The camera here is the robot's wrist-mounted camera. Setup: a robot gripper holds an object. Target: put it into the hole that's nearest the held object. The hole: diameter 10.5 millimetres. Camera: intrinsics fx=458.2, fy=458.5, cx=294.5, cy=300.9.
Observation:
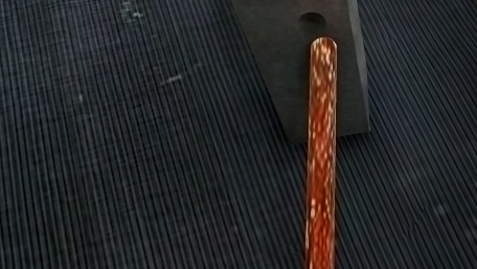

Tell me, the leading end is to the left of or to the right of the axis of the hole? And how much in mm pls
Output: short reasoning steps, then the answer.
Leading end at (323, 46), hole at (311, 26)
Gap along the axis ≈ 7.0 mm
Pushed straight in, it lands at (323, 31)
Its miss has a component of 11.9 px right
Scale that way ≈ 2.96 px/mm
Offset = 11.9 / 2.96 = 4.0 mm
=> Right, 4.0 mm

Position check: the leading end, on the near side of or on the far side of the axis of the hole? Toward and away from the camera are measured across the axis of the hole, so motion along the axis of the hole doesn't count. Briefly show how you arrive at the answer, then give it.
Leading end at (323, 46), hole at (311, 26)
Gap along the axis ≈ 7.0 mm
Pushed straight in, it lands at (323, 31)
Its miss has a component of 4.9 px to the far side
Scale that way ≈ 2.67 px/mm
Offset = 4.9 / 2.67 = 1.8 mm
=> Far side

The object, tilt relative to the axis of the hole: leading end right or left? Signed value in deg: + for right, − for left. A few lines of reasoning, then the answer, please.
Leading end at (323, 46)
50 mm back along its center line: (321, 184)
If it were straight, that would be at (324, 172)
The difference has a component of 3.5 px left
At about 3.29 px/mm, that's 3.5 / 3.29 = 1.1 mm
Its rear end leans asin(1.1 / 50) = 1° that way, so its leading end points right
=> +1

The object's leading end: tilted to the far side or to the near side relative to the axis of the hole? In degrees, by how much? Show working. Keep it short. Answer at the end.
Leading end at (323, 46)
50 mm back along its center line: (321, 184)
If it were straight, that would be at (324, 172)
The difference has a component of 13.6 px to the far side
At about 1.96 px/mm, that's 13.6 / 1.96 = 6.9 mm
Its rear end leans asin(6.9 / 50) = 8° that way, so its leading end points to the near side
=> Near side, 8 degrees
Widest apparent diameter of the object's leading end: 26 px
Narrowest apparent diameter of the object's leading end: 19 px
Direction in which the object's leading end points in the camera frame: [0.03, -0.98, 0.21]
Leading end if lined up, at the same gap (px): (311, 42)
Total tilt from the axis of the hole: 8 degrees
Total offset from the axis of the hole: 4.4 mm
